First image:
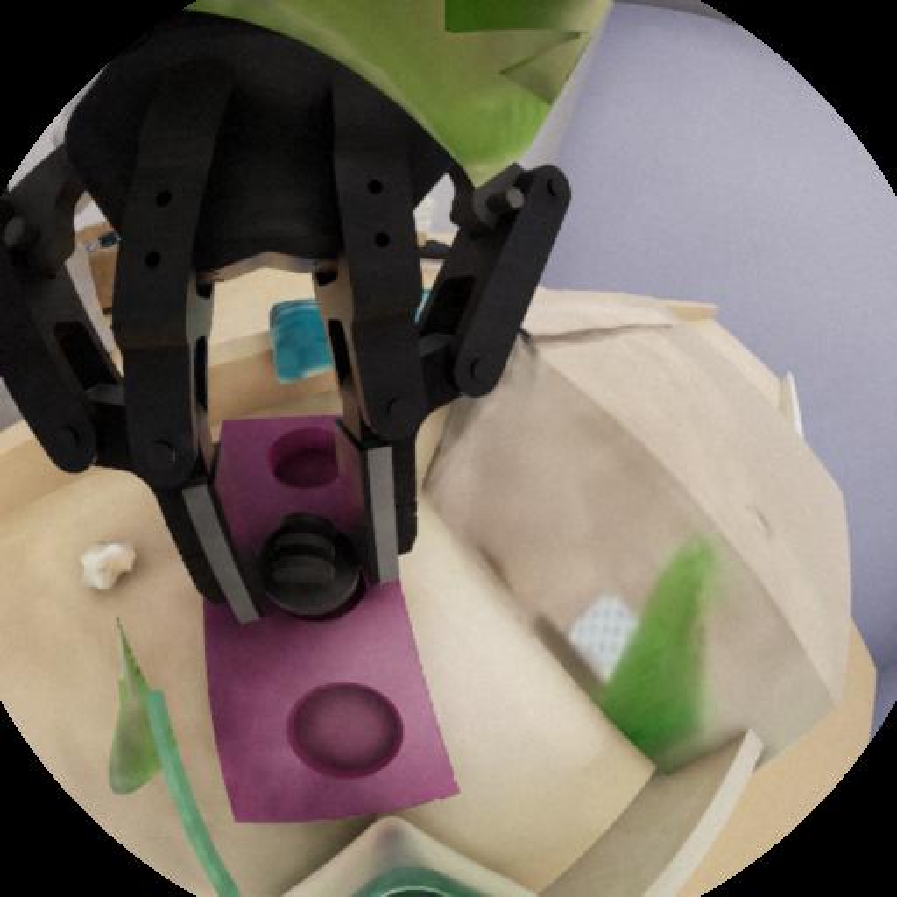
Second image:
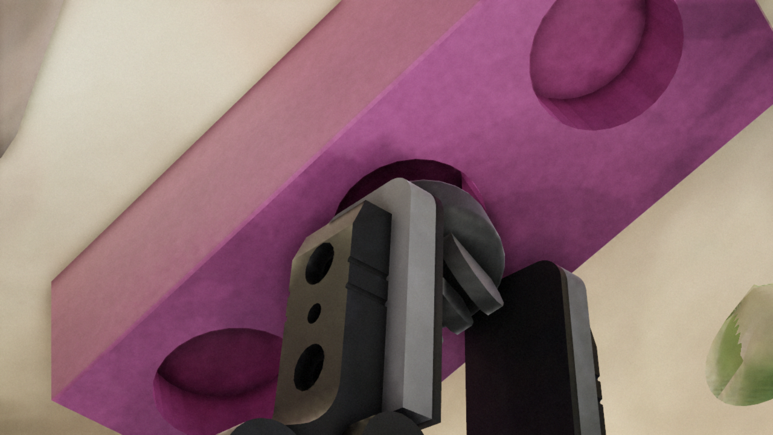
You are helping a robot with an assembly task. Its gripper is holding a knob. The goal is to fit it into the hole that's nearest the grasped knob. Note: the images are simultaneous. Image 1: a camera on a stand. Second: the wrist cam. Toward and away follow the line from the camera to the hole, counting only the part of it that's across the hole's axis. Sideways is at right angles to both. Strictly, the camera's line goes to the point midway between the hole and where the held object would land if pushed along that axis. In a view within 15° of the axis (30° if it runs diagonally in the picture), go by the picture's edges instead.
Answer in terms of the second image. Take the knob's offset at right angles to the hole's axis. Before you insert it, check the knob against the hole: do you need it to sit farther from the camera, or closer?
Closer

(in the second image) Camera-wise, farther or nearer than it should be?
Farther

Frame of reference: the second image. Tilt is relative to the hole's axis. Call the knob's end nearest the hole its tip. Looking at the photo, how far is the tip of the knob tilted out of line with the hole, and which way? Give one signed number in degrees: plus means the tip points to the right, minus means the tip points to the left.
3.3°

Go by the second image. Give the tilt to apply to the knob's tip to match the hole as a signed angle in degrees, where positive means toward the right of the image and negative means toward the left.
-3.3°
